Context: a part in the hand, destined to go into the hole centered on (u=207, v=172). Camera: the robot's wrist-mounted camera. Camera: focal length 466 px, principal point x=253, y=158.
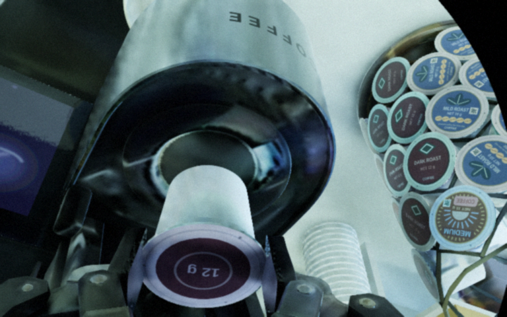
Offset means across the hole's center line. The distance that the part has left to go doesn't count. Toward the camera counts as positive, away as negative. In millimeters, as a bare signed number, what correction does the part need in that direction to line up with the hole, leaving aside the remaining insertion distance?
-4.4
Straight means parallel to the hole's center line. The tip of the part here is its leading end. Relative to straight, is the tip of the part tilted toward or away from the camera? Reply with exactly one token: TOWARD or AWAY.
AWAY
